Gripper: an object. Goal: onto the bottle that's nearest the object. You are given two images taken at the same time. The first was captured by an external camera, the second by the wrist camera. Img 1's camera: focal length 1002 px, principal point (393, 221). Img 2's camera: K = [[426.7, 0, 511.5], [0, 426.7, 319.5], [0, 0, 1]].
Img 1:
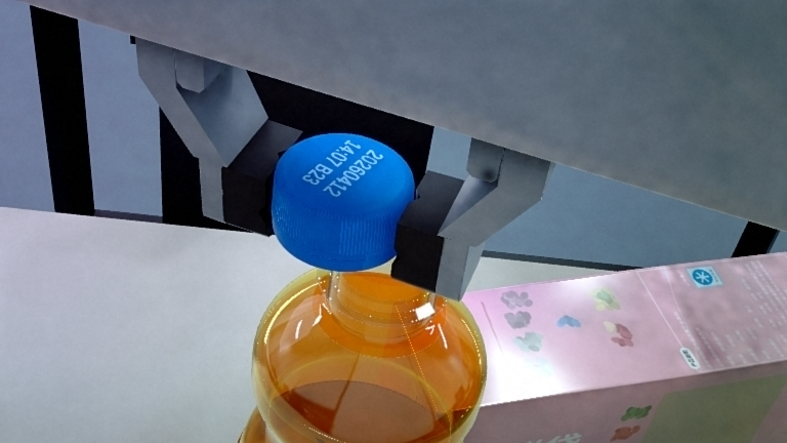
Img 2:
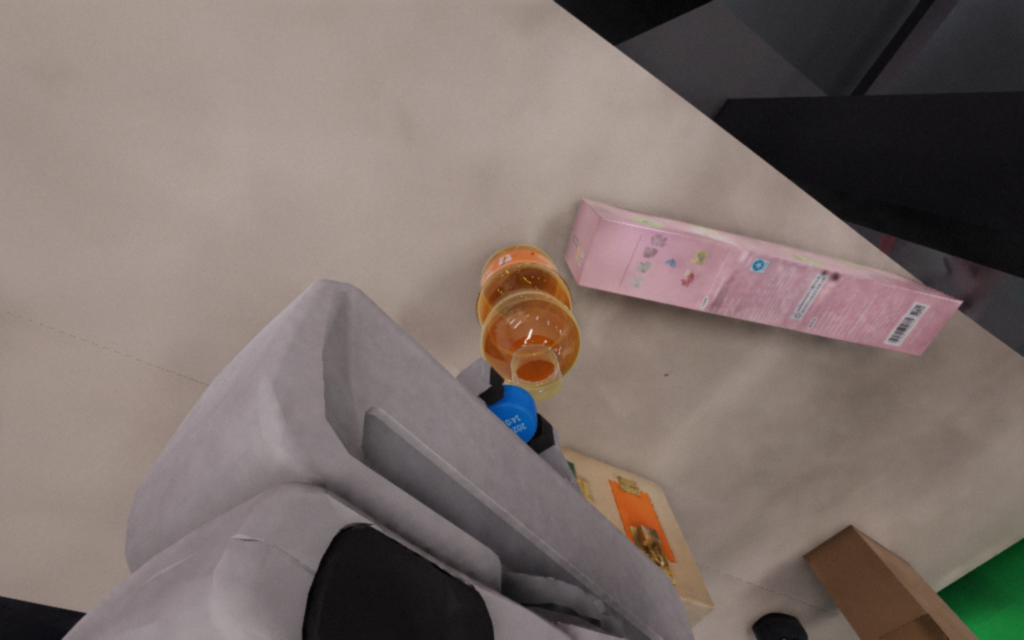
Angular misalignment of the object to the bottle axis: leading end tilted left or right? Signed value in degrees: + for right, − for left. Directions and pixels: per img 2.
1.2
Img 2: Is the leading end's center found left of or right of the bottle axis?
Left
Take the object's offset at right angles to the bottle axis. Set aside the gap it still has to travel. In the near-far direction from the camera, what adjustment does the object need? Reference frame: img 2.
Move it nearer the camera.
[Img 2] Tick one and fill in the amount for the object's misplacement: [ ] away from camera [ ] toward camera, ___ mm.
Away from camera, 2.6 mm
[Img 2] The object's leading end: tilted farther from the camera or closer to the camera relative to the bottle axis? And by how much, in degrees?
Farther, 0.5°
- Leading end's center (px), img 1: (340, 225)
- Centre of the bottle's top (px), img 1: (386, 265)
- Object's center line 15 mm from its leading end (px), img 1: (346, 168)
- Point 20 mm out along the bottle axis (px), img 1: (398, 198)
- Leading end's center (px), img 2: (506, 408)
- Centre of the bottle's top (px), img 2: (536, 374)
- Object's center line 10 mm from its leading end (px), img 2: (507, 421)
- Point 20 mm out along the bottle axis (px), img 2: (540, 398)
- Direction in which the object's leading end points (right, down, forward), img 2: [-0.03, -0.44, 0.90]
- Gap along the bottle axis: 21.0 mm
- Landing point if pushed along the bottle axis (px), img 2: (505, 382)
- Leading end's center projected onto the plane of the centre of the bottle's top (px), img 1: (331, 297)
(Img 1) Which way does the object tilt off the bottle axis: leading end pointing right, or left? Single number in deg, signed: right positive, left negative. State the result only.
1.2
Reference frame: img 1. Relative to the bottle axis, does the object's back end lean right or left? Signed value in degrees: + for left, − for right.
1.2
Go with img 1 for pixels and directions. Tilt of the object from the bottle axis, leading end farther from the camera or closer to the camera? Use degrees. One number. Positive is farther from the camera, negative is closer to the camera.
0.4
